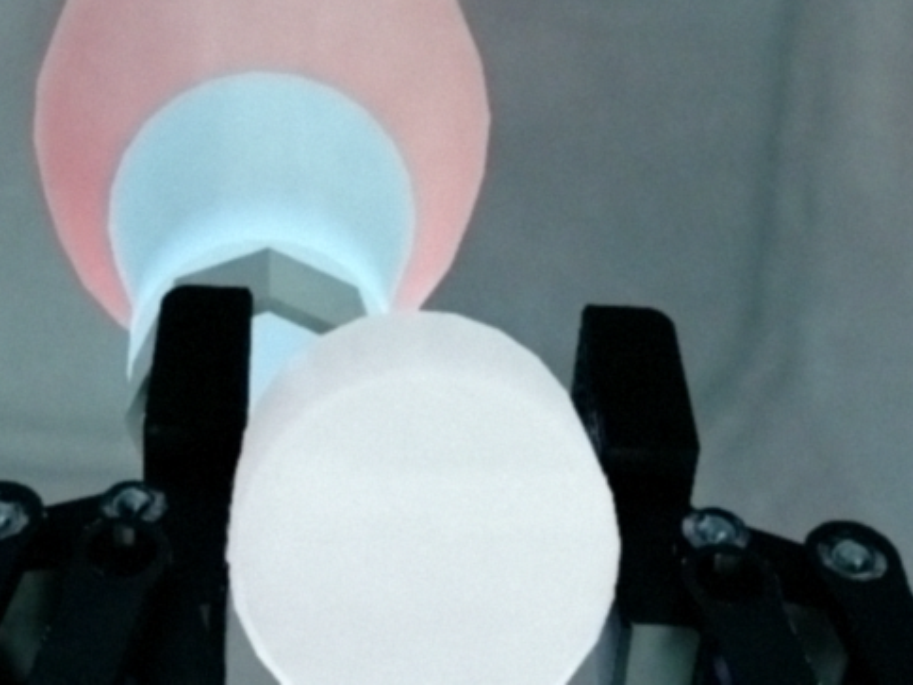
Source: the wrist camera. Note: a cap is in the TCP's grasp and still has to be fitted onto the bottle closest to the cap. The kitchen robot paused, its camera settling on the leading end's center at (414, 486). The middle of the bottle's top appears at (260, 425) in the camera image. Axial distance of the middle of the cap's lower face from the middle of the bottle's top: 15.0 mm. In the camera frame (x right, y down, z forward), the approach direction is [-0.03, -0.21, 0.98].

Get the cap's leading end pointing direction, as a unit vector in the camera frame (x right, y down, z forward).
[-0.01, -0.07, 1.00]
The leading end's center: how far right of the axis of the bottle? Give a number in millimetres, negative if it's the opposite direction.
13
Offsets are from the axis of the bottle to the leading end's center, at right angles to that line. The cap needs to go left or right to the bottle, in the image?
Left
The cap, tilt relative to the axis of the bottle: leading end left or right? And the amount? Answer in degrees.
1° right
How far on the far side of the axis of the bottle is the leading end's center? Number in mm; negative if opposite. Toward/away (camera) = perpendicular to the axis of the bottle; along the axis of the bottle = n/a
0
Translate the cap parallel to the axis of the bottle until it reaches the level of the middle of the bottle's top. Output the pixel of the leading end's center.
(402, 410)
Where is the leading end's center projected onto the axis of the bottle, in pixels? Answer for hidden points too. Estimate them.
(260, 503)
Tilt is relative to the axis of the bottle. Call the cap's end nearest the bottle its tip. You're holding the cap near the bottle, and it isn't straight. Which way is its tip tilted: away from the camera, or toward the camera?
away
